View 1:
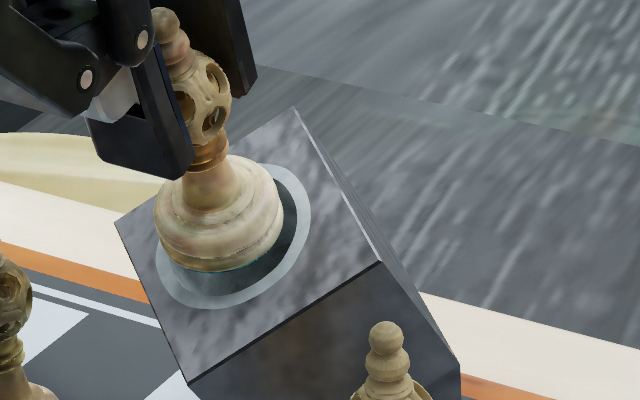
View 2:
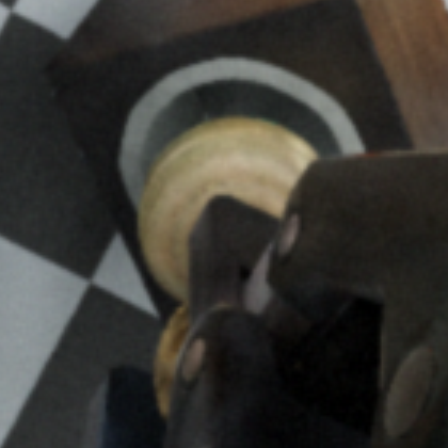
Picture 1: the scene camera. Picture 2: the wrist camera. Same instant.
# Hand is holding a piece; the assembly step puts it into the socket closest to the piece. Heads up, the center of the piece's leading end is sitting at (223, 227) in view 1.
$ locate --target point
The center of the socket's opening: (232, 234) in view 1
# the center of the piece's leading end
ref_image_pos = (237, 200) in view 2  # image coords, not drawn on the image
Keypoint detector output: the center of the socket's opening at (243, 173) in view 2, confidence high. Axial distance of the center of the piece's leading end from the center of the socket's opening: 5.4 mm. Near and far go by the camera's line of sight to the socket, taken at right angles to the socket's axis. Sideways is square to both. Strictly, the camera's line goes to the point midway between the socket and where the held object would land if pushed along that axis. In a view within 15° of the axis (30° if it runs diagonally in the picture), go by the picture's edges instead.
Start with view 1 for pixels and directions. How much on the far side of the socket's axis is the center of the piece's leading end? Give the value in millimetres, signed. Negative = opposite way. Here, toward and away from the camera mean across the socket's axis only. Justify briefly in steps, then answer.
View 1: leading end at (223, 227), socket at (232, 234)
View 2: leading end at (237, 200), socket at (243, 173)
Let g be the gap along the axis, d the offset away from view 1's camera, and s the offset to the right in view 1
s ≈ -0.6 mm
In view 1 it looks 2.6 mm out along the axis: 0.68 g + 0.74 d = 2.6
In view 2 it looks 4.2 mm out along the axis: 0.57 g - 0.51 d - 0.65 s = 4.2
Solving: g = 5.4 mm, d = -1.4 mm
=> -1.4

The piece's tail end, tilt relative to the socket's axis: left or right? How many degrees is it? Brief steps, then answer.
Leading end at (223, 227)
50 mm back along its center line: (176, 75)
If it were straight, that would be at (119, 105)
The difference has a component of 62.3 px right
At about 4.7 px/mm, that's 62.3 / 4.7 = 13.3 mm
Its tail end leans asin(13.3 / 50) = 15° that way, so its leading end points left
=> 15° right
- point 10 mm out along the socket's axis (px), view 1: (213, 211)
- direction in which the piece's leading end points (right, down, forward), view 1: [0.17, 0.66, 0.73]
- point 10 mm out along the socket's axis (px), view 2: (228, 208)
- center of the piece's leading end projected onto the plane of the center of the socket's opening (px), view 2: (245, 181)
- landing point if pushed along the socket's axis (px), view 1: (233, 239)

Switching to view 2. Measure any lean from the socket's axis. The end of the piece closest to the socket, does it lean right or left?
It leans left.

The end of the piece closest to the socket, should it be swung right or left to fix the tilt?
It should be swung right.
